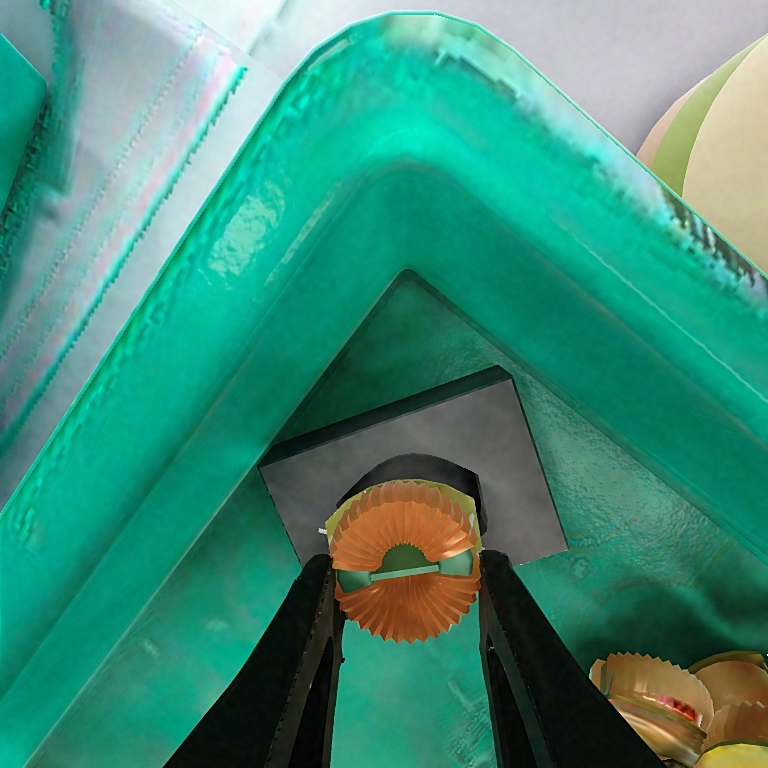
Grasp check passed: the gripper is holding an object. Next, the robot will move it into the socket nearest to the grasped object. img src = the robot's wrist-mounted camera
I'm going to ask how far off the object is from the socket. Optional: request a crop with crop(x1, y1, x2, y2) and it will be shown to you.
crop(280, 350, 550, 620)
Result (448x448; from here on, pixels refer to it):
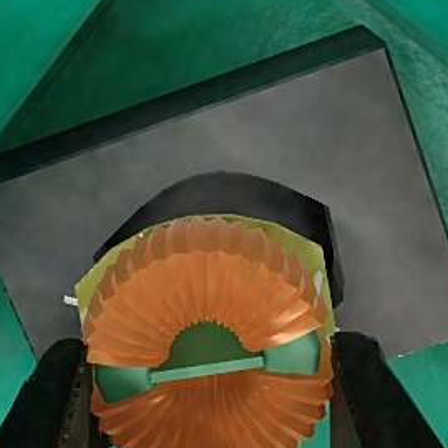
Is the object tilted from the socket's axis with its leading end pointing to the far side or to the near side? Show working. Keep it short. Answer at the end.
If it were straight, the object would be seen about 29° from end-on
It's seen about 22° from end-on
Its tail end leans 29 - 22 = 7° to the near side, so its leading end points to the far side
Answer: far side
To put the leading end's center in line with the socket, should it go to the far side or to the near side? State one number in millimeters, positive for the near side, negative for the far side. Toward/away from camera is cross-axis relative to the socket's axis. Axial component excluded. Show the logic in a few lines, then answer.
Leading end at [204, 318], socket at [224, 271]
Gap along the axis ≈ 13.2 mm
Pushed straight in, it lands at [203, 273]
Its miss has a component of 0.7 px to the far side
Scale that way ≈ 6.26 px/mm
Offset = 0.7 / 6.26 = 0.1 mm
Answer: 0.1
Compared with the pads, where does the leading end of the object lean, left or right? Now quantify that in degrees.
0 degrees
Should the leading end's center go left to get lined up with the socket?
no
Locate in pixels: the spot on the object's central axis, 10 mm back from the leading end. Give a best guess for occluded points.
[203, 351]
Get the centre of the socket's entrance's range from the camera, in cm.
12.5 cm
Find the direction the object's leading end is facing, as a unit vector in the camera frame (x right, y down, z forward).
[0.05, -0.08, 1.00]
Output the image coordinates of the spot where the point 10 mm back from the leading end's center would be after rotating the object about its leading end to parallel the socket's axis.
[205, 360]
